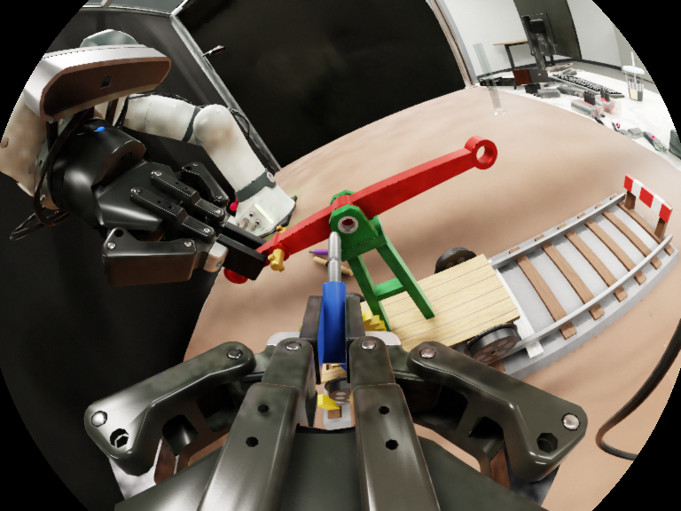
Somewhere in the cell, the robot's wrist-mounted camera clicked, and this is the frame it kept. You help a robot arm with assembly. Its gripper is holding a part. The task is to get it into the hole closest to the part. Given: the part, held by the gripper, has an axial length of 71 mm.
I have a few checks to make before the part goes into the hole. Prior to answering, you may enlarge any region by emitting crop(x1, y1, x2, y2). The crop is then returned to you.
crop(270, 210, 370, 310)
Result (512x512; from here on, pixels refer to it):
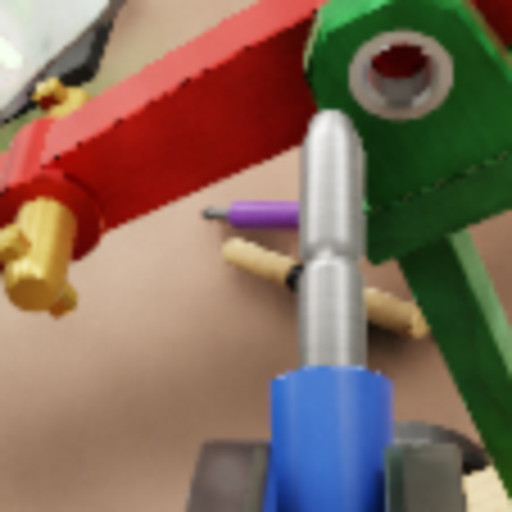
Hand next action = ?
Swing the part's tail end 2.5° to the right and 22.9° toward the viewer, pivoting on its leading end. Move the part 0.8 cm to the right and 0.3 cm toward the viewer. Then slide it straight in.
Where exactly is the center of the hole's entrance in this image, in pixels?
[400, 75]
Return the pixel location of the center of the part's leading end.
[331, 121]
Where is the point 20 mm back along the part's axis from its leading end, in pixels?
[331, 284]
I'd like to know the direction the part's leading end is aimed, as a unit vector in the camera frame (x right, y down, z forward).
[-0.01, -0.89, 0.46]
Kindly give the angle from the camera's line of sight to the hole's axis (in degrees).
32.6°
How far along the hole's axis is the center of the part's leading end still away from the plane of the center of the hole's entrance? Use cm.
0.5 cm
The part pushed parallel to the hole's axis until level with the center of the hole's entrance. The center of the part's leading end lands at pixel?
[331, 99]
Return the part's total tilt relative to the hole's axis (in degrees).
23.0°
